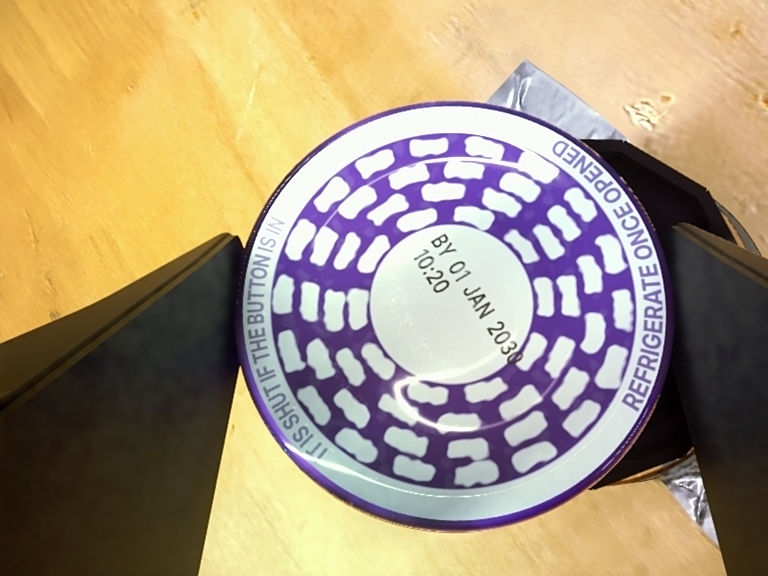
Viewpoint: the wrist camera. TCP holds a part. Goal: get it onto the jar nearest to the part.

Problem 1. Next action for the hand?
Tilt the part's tail end 16° left and 9° down in the image, pivoting on its leading end. Shift the part 16 mm right and 1 mm up in the image. Then slide it straight on.
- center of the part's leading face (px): x=449, y=311
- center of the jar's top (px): x=560, y=308
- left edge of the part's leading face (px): x=240, y=302
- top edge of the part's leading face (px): x=446, y=115
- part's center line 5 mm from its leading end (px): x=450, y=305
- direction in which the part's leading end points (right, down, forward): [0.05, 0.22, 0.98]
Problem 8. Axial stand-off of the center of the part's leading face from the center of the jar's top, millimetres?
Can't tell exactly from nearly end-on: roughly 2 to 17 mm. A look from the side would settle it.
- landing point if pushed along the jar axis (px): x=469, y=314
